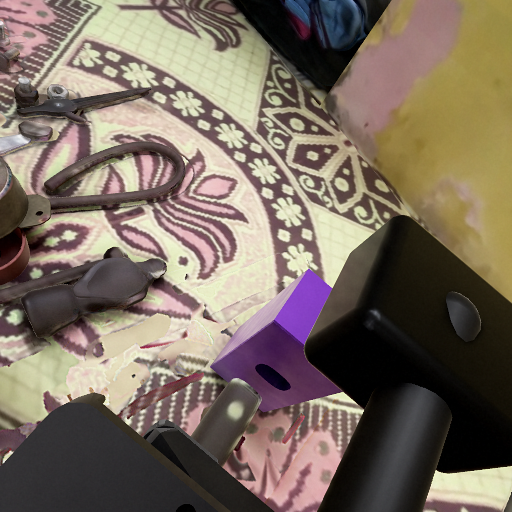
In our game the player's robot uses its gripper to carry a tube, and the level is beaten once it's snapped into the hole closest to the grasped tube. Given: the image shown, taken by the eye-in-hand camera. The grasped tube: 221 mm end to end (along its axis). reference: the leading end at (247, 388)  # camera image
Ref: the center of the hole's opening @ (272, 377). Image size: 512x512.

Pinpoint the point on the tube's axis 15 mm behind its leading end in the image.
(230, 414)

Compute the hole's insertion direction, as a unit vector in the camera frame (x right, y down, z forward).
[0.52, -0.61, 0.60]

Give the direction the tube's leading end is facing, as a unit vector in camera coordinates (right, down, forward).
[0.53, -0.62, 0.58]

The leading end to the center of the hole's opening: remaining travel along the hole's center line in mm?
11.4 mm

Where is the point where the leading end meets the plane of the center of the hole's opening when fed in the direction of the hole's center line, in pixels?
(258, 370)

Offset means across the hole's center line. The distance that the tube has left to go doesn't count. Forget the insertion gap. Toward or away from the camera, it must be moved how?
Toward the camera

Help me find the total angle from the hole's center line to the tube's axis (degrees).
1
